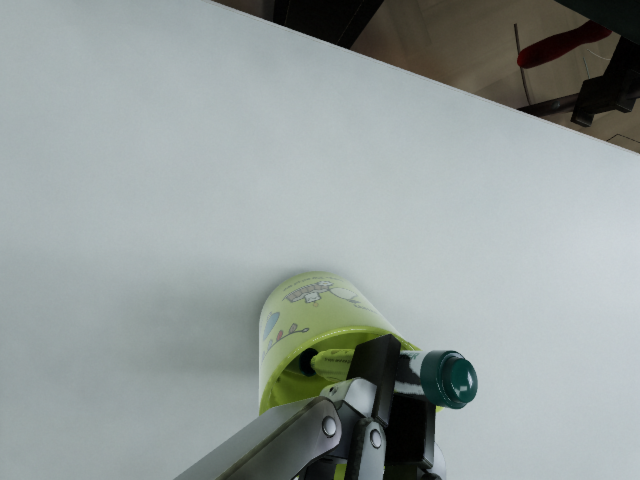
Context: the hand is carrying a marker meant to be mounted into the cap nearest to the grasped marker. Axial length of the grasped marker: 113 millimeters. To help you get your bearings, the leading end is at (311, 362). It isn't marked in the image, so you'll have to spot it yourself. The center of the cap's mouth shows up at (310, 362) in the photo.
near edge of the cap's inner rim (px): (300, 361)
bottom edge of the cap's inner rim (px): (308, 374)
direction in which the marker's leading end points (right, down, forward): [-0.50, 0.26, 0.82]
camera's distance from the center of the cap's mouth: 22.3 cm
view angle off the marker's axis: 29°
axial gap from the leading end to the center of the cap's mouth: 5.6 mm
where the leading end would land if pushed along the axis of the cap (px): (306, 361)
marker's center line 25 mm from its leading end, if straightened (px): (335, 364)

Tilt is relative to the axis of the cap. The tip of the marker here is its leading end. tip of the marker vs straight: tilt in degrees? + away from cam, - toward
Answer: +5°

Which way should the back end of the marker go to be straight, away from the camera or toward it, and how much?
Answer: Away from the camera, 5 degrees.

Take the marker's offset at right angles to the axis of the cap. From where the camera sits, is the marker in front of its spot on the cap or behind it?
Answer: in front

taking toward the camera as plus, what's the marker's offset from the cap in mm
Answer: +2.8 mm
